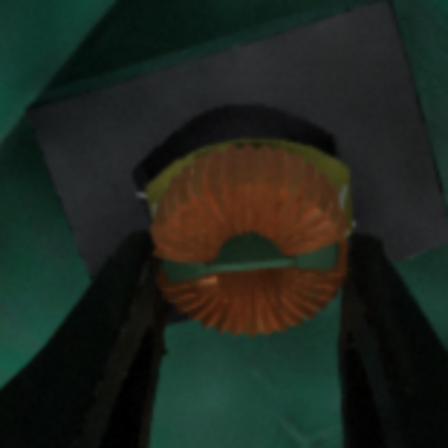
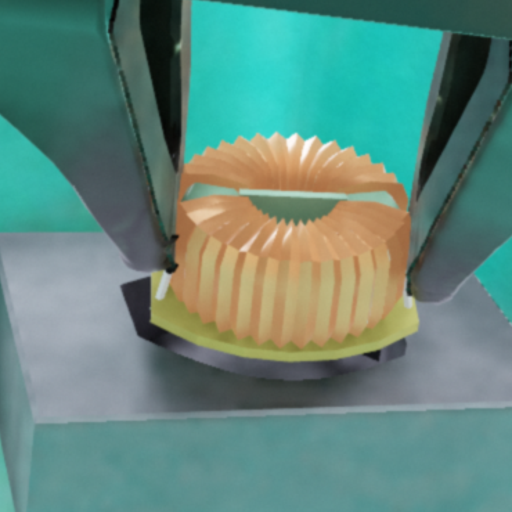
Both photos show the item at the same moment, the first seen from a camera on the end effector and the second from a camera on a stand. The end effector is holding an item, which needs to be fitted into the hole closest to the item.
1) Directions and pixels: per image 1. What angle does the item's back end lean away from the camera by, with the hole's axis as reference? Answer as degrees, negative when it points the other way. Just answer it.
9
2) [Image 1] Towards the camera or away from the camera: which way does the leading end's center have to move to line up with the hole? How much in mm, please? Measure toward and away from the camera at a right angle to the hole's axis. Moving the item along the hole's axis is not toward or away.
2.2 mm towards
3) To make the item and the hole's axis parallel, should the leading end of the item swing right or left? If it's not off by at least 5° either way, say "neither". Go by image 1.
neither
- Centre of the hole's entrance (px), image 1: (245, 191)
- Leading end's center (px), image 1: (249, 213)
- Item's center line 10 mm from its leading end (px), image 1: (247, 247)
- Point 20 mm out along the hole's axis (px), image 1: (244, 240)
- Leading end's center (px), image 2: (278, 294)
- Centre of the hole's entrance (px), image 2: (269, 316)
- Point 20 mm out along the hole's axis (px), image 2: (289, 173)
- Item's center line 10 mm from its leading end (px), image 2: (286, 228)
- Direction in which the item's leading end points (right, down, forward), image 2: [-0.12, 0.86, 0.50]
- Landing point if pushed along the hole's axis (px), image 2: (274, 325)
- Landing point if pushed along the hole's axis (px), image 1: (249, 203)
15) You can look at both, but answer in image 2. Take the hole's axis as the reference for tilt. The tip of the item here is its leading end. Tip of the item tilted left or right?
Right
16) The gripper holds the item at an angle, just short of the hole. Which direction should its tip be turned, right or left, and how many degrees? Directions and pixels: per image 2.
Left, 2 degrees
